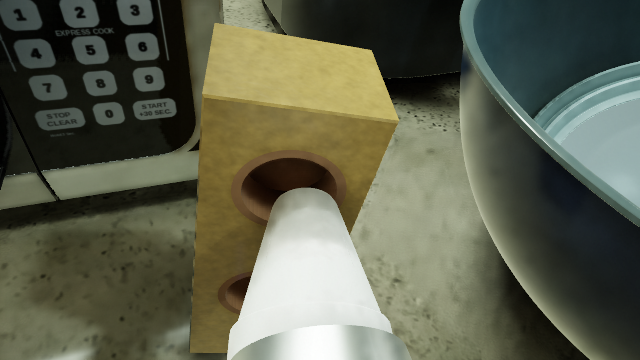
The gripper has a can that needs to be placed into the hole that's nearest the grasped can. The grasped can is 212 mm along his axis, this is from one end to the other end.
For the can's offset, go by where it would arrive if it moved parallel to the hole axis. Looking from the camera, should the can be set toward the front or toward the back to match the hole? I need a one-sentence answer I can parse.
It should be set toward the front.

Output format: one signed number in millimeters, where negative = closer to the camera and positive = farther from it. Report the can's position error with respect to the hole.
0.8

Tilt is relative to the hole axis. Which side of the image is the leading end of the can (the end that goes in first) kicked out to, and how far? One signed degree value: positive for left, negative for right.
-2°

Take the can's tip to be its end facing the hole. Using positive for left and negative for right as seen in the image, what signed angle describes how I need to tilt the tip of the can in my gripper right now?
2°

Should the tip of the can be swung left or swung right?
It should be swung left.

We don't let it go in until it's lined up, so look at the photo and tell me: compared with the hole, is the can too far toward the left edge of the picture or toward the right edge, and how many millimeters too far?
Toward the right edge, 3.9 mm

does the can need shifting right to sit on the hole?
no

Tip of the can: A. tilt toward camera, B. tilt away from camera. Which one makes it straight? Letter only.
B
